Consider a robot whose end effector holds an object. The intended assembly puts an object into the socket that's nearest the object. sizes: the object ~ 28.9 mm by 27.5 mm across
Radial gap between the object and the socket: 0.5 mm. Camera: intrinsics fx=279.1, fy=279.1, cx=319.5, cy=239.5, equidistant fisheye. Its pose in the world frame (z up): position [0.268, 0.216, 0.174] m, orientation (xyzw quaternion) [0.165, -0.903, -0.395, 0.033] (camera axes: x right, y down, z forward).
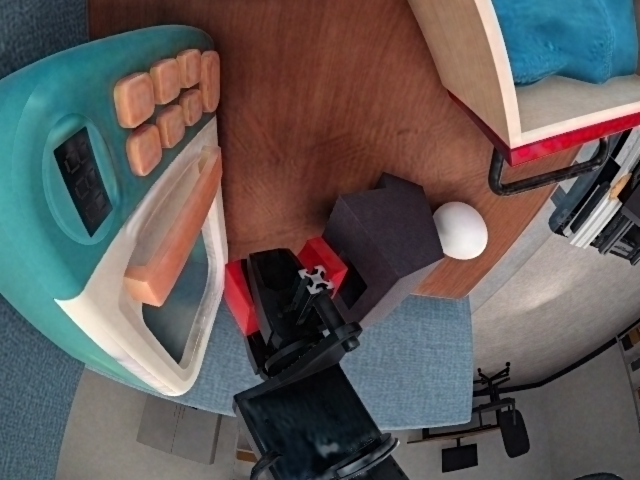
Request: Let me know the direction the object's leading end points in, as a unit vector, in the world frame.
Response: [-0.78, 0.01, -0.62]
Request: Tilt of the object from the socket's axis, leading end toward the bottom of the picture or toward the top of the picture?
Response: up
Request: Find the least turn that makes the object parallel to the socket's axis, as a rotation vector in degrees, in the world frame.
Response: [-2, 4, 3]
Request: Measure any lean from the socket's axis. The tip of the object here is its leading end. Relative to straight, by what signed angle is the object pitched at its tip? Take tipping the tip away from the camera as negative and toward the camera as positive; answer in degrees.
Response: -5°
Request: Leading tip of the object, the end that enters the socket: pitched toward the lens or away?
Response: Away
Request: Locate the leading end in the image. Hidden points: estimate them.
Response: [327, 267]
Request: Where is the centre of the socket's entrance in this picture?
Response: [346, 280]
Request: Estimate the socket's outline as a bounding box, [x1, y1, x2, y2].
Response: [327, 248, 368, 310]
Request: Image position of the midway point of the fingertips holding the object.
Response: [255, 272]
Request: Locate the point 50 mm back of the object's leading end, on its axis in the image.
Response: [251, 295]
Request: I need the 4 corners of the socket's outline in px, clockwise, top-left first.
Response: [342, 248], [368, 287], [349, 310], [327, 275]
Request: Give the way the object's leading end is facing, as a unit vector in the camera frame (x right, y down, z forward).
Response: [0.78, -0.23, 0.58]
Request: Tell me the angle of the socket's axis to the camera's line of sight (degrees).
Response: 57°
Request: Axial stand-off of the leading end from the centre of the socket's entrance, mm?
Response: 10.6 mm
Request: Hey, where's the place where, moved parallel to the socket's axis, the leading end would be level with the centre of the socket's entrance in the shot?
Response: [341, 263]
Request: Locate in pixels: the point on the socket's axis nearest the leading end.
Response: [332, 286]
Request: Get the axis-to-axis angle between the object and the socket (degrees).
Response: 5°
